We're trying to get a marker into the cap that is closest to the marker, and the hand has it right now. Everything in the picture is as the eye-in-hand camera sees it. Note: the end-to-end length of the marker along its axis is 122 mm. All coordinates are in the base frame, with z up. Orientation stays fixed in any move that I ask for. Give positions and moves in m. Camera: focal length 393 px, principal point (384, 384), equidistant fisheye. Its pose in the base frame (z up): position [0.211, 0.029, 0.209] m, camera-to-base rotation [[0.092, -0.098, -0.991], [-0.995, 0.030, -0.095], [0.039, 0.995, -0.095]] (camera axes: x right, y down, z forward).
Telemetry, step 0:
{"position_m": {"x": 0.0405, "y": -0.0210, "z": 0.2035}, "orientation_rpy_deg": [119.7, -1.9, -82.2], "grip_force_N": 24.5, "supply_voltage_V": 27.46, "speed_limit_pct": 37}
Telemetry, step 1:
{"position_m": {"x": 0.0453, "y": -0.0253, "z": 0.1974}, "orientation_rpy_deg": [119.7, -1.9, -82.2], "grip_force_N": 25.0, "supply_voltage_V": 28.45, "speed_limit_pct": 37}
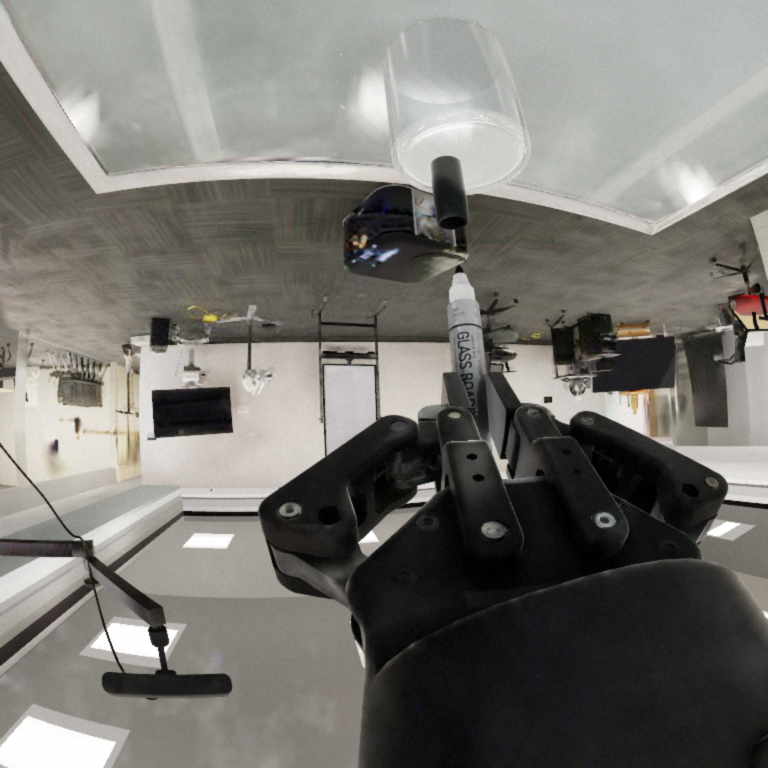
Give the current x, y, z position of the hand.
{"x": 0.0453, "y": -0.0253, "z": 0.1974}
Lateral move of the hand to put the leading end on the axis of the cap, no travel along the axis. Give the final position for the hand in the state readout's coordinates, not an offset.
{"x": 0.0545, "y": -0.0220, "z": 0.1974}
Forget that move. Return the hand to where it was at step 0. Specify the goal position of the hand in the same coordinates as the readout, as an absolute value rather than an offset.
{"x": 0.0405, "y": -0.0210, "z": 0.2035}
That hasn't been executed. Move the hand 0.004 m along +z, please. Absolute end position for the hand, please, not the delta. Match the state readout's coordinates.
{"x": 0.0453, "y": -0.0253, "z": 0.2014}
